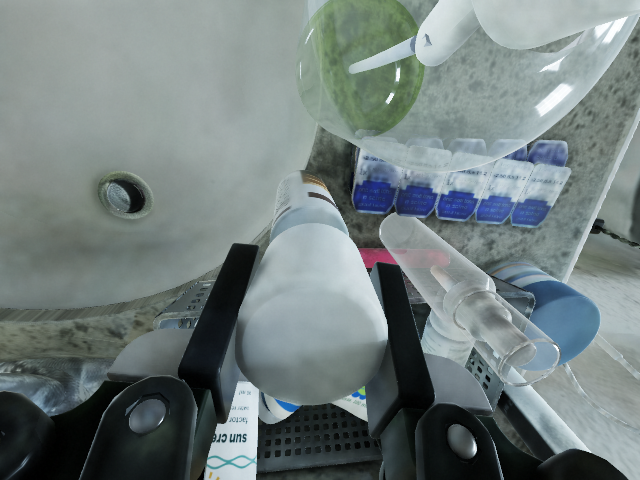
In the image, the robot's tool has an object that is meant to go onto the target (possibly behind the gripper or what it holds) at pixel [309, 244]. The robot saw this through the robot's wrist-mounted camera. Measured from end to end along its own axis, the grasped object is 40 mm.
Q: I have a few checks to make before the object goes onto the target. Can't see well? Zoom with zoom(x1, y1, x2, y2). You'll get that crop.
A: zoom(130, 160, 400, 430)
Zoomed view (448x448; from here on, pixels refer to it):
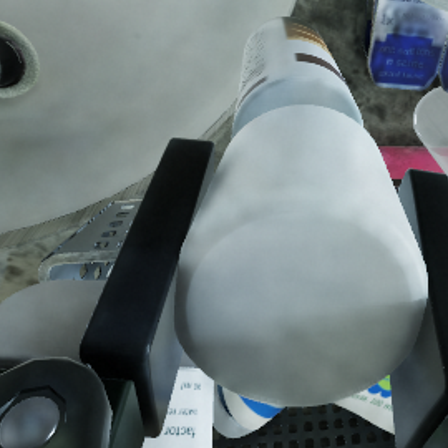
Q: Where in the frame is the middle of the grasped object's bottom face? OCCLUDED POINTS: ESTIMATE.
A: (302, 183)
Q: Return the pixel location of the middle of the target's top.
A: (298, 139)
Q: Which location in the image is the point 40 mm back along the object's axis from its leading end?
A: (299, 313)
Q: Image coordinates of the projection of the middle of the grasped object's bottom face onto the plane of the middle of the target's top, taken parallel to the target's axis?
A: (294, 132)
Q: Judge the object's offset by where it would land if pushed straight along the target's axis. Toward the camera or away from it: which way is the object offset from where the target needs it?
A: Toward
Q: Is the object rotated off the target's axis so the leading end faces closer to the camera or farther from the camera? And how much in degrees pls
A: Farther, 7°
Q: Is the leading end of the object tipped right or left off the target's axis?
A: Right
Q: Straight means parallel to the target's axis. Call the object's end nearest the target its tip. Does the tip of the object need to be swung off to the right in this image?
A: No.
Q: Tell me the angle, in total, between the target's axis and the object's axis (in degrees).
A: 8°
